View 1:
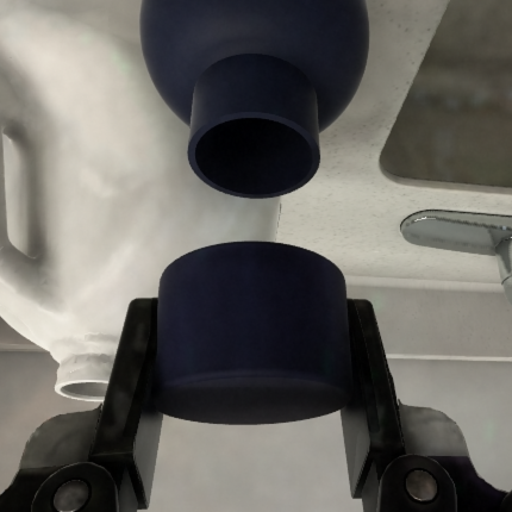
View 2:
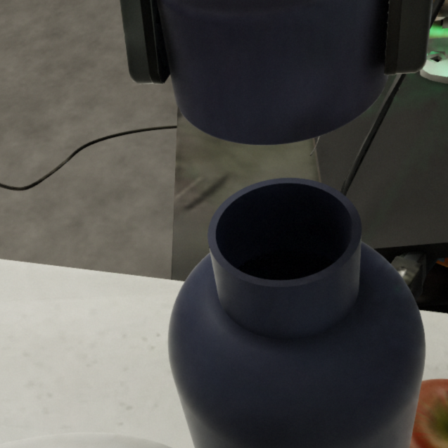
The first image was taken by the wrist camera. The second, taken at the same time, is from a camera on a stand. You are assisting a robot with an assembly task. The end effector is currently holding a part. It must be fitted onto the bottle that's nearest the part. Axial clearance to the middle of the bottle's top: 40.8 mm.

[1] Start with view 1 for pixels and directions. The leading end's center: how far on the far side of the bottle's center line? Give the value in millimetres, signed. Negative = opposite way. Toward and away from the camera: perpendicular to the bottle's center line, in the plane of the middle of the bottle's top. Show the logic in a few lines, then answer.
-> View 1: leading end at [254, 285], bottle at [254, 159]
View 2: leading end at [277, 79], bottle at [282, 228]
Let g be the gap along the axis, d the offset away from view 1's camera, and s the offset to the right in view 1
s ≈ 0.5 mm
In view 1 it looks 28.7 mm out along the axis: 0.77 g + 0.64 d = 28.7
In view 2 it looks 30.8 mm out along the axis: 0.68 g - 0.72 d - 0.11 s = 30.8
Solving: g = 40.8 mm, d = -4.3 mm
So: -4.3
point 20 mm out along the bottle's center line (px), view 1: [253, 220]
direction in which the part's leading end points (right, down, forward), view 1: [-0.05, -0.87, 0.48]
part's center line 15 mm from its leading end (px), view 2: [273, 13]
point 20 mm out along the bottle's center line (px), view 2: [277, 168]
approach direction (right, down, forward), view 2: [0.25, 0.64, 0.73]
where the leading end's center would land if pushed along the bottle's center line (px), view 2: [286, 217]
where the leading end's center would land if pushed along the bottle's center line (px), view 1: [256, 150]
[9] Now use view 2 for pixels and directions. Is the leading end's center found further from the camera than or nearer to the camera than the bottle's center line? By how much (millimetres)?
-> further, 3.9 mm
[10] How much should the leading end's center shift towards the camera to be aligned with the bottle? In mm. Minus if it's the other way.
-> 3.9
